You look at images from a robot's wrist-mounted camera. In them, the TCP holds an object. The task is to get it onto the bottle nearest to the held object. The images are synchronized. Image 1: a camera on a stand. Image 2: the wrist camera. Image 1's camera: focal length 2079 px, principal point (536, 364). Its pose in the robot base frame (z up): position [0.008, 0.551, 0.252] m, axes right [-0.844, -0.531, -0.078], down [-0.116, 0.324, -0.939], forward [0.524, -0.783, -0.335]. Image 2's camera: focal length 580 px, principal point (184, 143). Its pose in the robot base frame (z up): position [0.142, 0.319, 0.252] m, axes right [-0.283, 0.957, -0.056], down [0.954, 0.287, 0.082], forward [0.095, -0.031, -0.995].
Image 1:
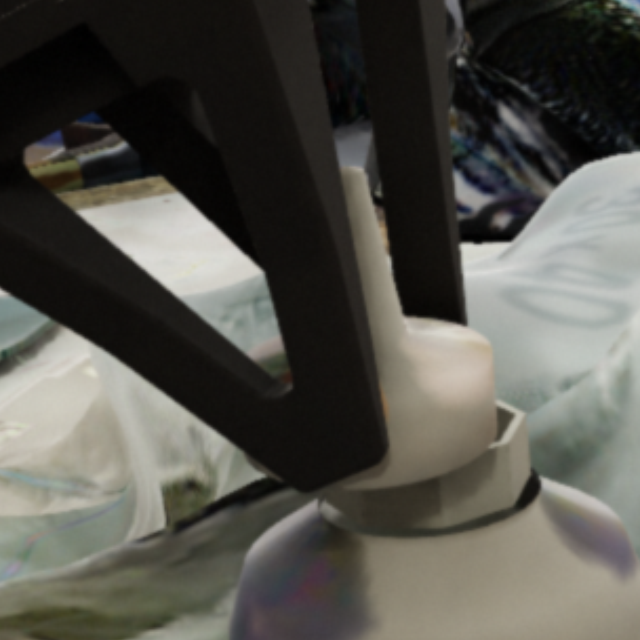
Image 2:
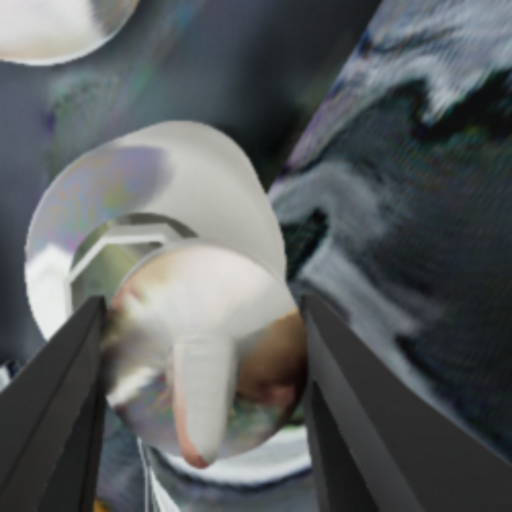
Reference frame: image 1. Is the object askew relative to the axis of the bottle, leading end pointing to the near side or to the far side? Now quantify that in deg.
far side, 1.3 deg
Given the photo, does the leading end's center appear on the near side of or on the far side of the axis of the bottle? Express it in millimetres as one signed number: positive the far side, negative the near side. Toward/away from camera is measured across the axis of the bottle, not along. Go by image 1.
-11
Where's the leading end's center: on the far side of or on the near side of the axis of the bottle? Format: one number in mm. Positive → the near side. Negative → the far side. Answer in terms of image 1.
11
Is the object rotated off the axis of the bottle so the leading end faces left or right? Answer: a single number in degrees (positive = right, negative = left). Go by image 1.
-1.3
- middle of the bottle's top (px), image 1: (422, 426)
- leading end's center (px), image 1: (371, 441)
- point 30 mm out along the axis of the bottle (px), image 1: (402, 236)
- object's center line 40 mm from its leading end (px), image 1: (347, 177)
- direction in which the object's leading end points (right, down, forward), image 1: [0.05, 0.93, 0.35]
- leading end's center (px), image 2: (203, 329)
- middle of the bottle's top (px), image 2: (137, 307)
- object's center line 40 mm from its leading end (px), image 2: (200, 447)
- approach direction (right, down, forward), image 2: [0.06, -0.08, 1.00]
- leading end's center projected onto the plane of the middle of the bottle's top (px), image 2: (203, 324)
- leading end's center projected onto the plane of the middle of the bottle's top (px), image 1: (373, 459)
